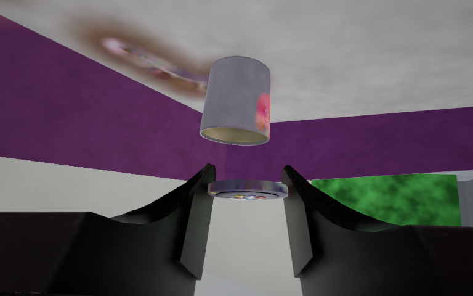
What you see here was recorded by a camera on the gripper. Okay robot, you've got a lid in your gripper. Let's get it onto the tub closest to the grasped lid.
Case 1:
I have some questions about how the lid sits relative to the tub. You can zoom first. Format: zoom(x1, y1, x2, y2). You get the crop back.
zoom(180, 100, 340, 260)
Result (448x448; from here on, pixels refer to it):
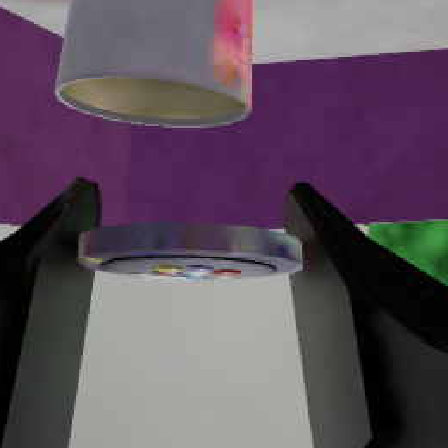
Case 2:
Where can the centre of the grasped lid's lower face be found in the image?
[188, 243]
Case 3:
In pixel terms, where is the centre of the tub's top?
[152, 105]
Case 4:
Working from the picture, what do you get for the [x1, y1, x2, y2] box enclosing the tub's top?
[90, 88, 214, 120]
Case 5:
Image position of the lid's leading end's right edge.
[299, 247]
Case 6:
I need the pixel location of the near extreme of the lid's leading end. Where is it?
[194, 222]
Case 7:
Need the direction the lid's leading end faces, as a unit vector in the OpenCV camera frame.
[0.03, -0.94, 0.33]
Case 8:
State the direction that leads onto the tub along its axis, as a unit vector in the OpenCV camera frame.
[0.09, -0.98, 0.19]
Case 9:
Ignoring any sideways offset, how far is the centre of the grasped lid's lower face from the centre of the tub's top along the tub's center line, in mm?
30 mm
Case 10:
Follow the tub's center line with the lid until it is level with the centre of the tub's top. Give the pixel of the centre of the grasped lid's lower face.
[199, 109]
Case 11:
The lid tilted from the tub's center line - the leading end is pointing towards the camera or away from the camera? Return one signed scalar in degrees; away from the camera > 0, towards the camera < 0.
8
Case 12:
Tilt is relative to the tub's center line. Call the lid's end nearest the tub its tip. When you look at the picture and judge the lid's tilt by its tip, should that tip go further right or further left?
The tip should go further right.
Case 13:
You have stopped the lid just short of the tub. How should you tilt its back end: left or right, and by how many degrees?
Left, 4°
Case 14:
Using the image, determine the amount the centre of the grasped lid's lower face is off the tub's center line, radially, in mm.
11
